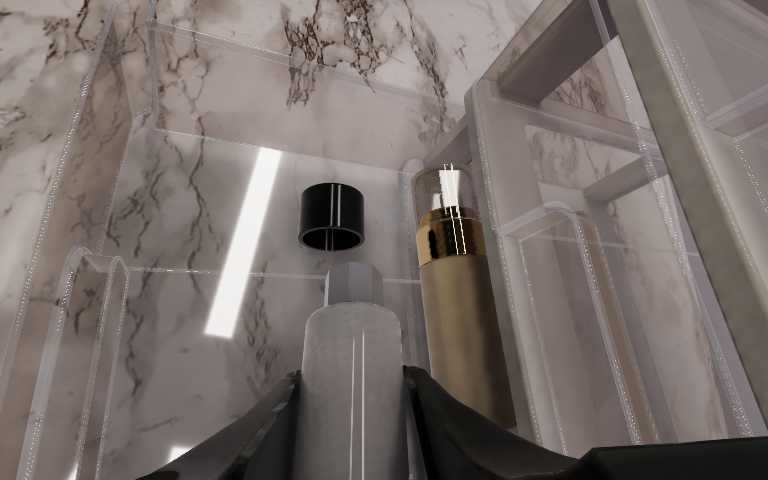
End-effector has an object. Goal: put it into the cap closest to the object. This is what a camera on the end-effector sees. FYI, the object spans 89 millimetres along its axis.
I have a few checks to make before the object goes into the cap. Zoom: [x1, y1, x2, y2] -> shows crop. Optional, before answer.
[160, 80, 550, 470]
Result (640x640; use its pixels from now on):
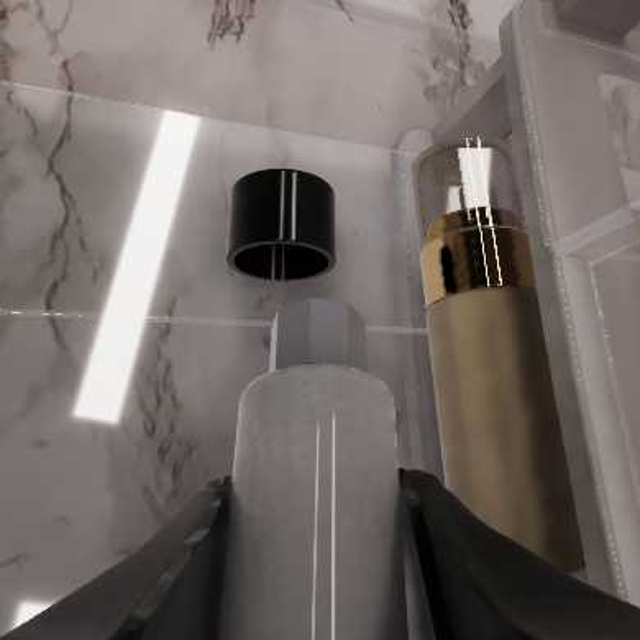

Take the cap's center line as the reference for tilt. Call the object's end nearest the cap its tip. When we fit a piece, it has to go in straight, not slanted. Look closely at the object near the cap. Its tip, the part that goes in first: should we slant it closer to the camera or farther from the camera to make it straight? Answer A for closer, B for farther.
A

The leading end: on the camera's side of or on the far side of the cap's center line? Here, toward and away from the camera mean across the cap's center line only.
Camera's side

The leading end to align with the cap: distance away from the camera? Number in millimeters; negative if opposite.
4.3
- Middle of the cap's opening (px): (281, 262)
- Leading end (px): (318, 323)
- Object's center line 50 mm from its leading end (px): (315, 541)
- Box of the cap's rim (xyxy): [233, 243, 329, 279]
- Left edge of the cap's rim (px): (233, 262)
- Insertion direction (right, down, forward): [-0.03, -0.93, 0.38]
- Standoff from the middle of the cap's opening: 17.5 mm
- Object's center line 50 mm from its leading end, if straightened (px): (319, 549)
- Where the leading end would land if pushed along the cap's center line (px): (318, 256)
